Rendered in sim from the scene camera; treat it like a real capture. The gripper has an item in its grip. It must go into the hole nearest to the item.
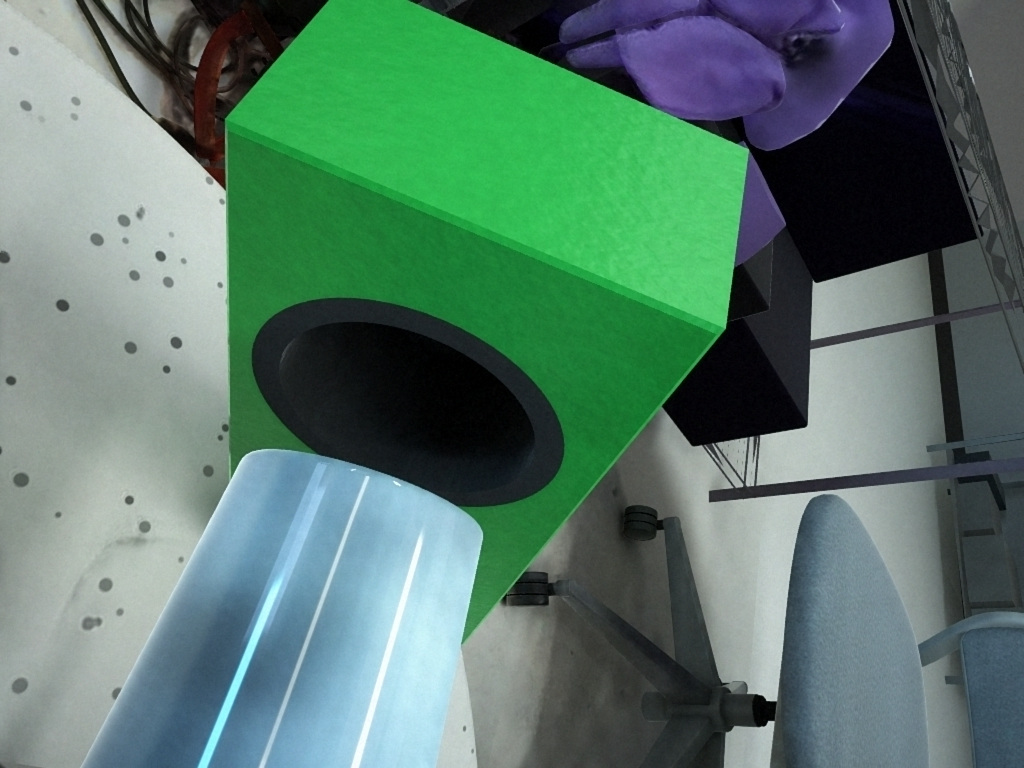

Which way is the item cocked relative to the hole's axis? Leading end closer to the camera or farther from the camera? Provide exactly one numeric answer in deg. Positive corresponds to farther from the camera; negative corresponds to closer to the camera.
-14
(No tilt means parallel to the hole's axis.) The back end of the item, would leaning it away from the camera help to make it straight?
No
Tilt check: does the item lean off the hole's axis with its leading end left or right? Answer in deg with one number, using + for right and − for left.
-4
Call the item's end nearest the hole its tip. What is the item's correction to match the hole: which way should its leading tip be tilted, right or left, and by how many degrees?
Right, 4 degrees
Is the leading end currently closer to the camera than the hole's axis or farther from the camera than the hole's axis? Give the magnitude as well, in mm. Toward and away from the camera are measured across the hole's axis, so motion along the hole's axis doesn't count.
Closer, 1 mm
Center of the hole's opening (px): x=405, y=417
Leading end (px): x=365, y=496
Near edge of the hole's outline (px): x=439, y=341
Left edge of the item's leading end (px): x=244, y=456
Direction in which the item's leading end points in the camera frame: [0.26, -0.89, 0.38]
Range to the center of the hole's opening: 13.2 cm
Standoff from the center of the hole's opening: 16 mm
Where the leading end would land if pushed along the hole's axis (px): x=402, y=413
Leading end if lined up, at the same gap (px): x=369, y=499
